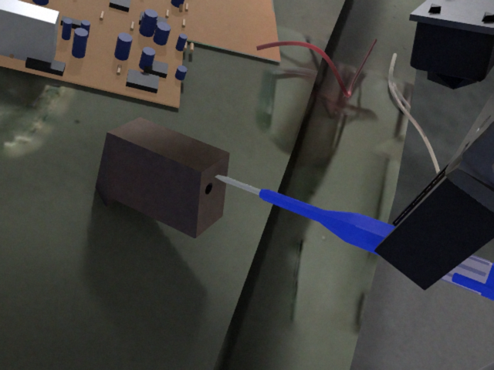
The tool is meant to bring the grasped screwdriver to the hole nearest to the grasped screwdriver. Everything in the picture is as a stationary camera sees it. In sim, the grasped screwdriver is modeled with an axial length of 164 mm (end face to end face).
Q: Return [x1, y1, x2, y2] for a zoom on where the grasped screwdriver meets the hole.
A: [180, 130, 280, 230]
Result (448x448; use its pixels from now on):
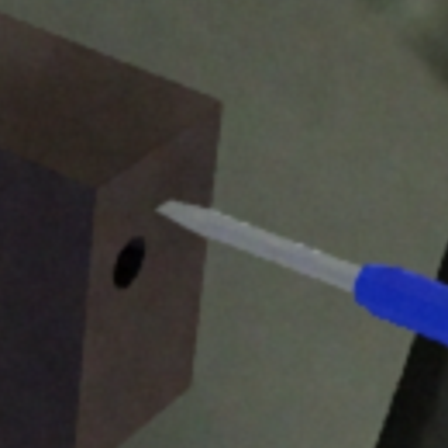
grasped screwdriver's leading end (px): [162, 205]
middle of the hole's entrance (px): [129, 263]
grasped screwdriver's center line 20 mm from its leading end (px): [309, 261]
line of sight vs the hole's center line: 64 degrees
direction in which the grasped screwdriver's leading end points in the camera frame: [-0.85, -0.32, 0.42]
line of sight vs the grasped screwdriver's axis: 62 degrees
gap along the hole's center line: 0 mm
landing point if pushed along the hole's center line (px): [159, 203]

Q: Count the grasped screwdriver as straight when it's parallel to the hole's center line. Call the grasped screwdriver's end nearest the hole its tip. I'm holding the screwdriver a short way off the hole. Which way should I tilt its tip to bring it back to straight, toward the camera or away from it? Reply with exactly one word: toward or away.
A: toward

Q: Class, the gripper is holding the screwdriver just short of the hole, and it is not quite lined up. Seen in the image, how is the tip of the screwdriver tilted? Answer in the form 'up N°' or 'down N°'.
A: down 2°

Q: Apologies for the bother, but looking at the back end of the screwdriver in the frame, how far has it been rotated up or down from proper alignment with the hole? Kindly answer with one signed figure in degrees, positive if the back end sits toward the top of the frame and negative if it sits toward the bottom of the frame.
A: +2°
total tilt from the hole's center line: 3 degrees
